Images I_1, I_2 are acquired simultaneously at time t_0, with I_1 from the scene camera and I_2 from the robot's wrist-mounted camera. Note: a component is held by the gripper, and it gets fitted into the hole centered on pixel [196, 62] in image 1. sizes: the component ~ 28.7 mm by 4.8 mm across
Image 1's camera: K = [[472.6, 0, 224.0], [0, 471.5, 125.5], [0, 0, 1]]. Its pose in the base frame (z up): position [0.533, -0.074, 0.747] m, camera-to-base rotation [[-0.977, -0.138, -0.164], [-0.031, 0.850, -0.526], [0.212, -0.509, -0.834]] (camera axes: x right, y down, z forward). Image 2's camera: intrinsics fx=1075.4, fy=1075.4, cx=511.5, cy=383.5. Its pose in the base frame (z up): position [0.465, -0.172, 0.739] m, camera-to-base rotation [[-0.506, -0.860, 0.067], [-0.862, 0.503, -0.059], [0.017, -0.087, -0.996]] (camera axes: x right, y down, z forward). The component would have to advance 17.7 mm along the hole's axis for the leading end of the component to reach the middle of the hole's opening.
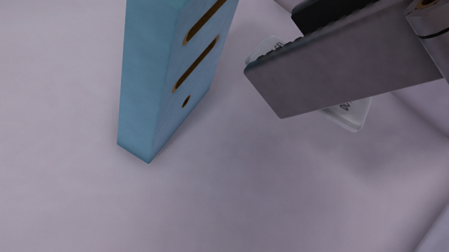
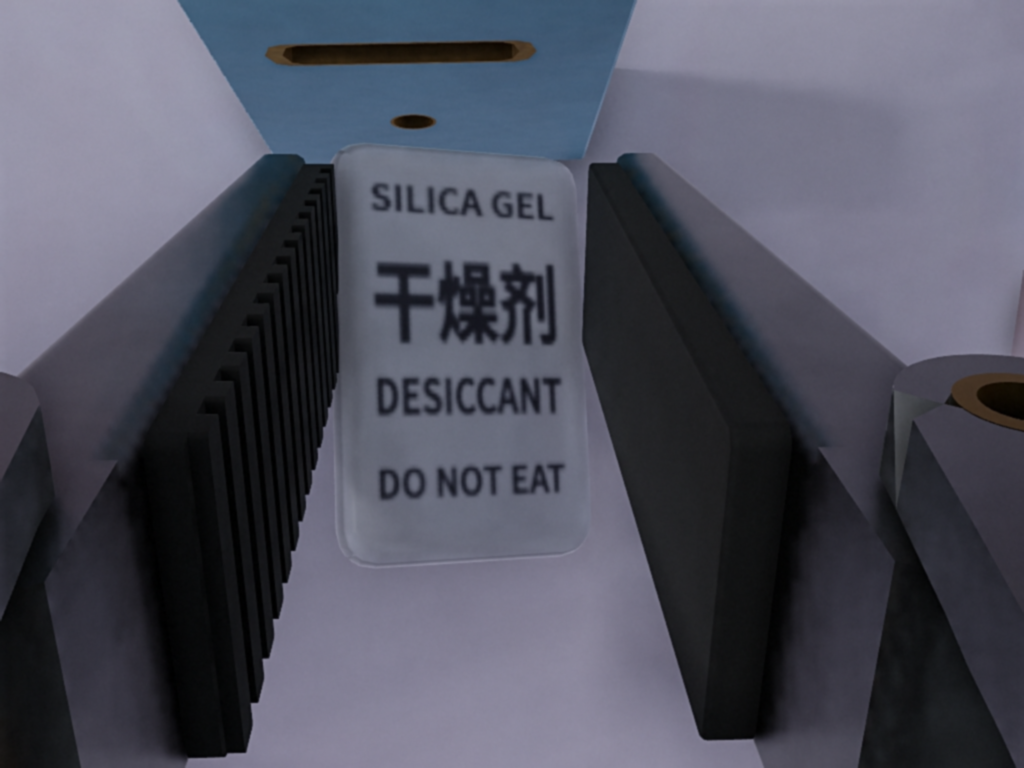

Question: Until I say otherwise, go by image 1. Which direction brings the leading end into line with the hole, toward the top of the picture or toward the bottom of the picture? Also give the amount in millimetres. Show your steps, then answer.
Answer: Leading end at (255, 48), hole at (196, 62)
Gap along the axis ≈ 17.7 mm
Pushed straight in, it lands at (214, 23)
Its miss has a component of 42.5 px toward the top of the picture
Scale that way ≈ 2.71 px/mm
Offset = 42.5 / 2.71 = 15.7 mm
Answer: Down, 15.7 mm

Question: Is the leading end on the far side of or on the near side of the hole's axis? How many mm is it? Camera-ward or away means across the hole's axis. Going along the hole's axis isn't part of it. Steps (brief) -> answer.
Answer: Image 1: leading end at (255, 48), hole at (196, 62)
Image 2: leading end at (456, 149), hole at (401, 53)
Let g be the gap along the axis, d the offset away from image 1's camera, and s the offset downward in image 1
s ≈ -15.7 mm
In image 1 it looks 15.4 mm out along the axis: 0.97 g + 0.22 d + 0.01 s = 15.4
In image 2 it looks 5.8 mm across the axis (right is positive): 0.7 d - 0.71 s = 5.8
Solving: g = 17.8 mm, d = -7.6 mm
Answer: Near side, 7.6 mm

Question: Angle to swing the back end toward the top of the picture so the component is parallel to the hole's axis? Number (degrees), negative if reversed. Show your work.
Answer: Leading end at (255, 48)
30 mm back along its center line: (329, 91)
If it were straight, that would be at (328, 92)
The difference has a component of 1.0 px toward the top of the picture
At about 2.89 px/mm, that's 1.0 / 2.89 = 0.3 mm
Its back end leans asin(0.3 / 30) = 1° that way, so its leading end points toward the bottom of the picture
Answer: -1

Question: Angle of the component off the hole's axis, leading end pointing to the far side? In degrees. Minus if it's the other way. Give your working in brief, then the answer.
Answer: If it were straight, the component would be seen about 82° from end-on
It's seen about 82° from end-on
Its back end leans 82 - 82 = 0°
Answer: 0

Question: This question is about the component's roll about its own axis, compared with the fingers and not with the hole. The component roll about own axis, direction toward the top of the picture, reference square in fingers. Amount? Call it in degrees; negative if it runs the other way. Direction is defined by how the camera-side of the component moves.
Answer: +18

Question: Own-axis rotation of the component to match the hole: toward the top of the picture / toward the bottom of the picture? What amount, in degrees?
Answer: Down, 19°

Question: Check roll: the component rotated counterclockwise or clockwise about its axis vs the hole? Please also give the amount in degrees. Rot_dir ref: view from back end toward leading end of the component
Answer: Clockwise, 19°
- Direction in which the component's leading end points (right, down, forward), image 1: [-0.85, -0.52, 0.11]
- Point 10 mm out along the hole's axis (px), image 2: (403, 130)
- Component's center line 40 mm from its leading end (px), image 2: (468, 513)
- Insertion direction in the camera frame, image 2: [-0.03, -1.00, 0.09]
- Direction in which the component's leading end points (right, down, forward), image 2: [-0.04, -0.99, 0.10]
